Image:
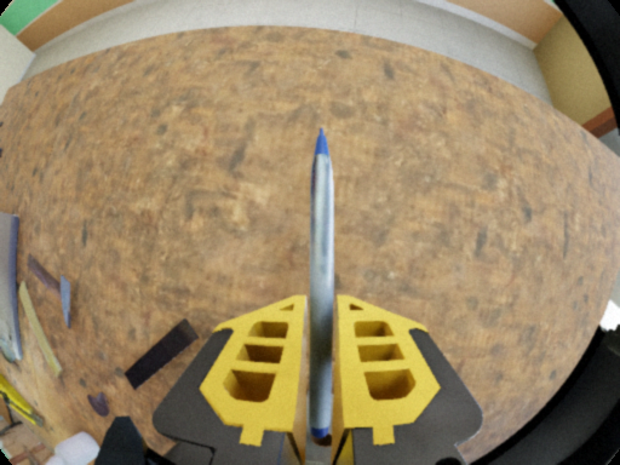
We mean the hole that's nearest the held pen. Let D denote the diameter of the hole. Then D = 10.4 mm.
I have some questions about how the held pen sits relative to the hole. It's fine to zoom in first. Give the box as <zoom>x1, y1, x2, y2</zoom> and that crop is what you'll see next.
<zoom>250, 335, 380, 465</zoom>
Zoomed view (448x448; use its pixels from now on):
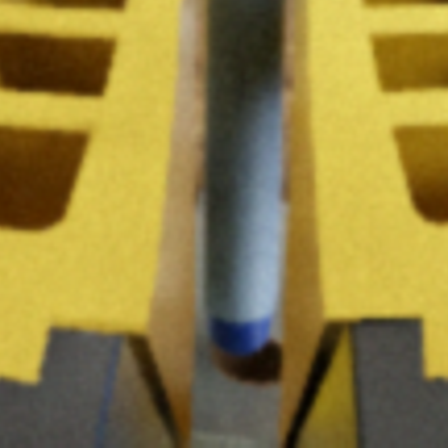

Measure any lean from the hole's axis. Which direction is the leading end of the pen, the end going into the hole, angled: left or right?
right

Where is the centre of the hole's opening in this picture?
(254, 359)

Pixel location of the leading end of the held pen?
(238, 341)

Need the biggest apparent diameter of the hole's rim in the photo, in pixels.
79 px

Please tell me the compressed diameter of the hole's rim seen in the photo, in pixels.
46 px

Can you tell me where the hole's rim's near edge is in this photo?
(248, 382)

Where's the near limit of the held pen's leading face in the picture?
(233, 359)

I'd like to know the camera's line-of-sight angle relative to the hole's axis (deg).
51°

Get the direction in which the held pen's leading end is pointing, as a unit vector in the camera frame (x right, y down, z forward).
[0.00, 1.00, -0.07]

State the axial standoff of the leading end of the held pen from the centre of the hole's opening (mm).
2 mm

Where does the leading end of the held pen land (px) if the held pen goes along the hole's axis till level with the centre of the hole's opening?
(235, 353)

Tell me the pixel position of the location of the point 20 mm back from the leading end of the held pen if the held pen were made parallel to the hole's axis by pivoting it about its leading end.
(268, 222)
